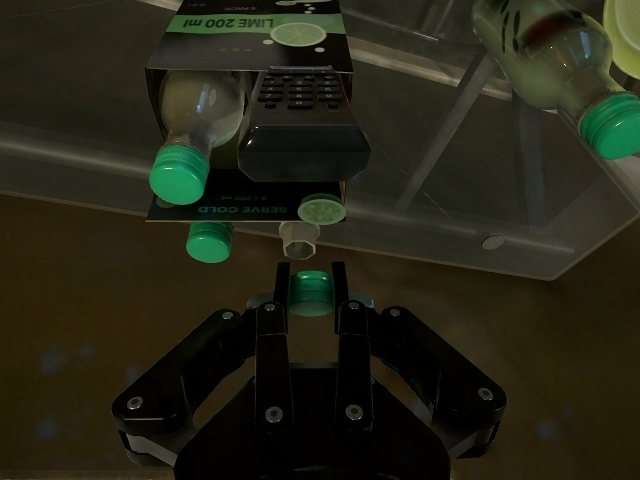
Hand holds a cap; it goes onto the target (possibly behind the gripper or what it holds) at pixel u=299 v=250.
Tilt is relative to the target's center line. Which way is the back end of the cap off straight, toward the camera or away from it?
Away from the camera, by 8°.
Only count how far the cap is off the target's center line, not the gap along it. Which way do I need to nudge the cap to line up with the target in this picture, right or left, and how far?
Left, 6 mm
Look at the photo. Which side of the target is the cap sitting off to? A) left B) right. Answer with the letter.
B
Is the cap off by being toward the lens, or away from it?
Toward the lens, 4 mm.
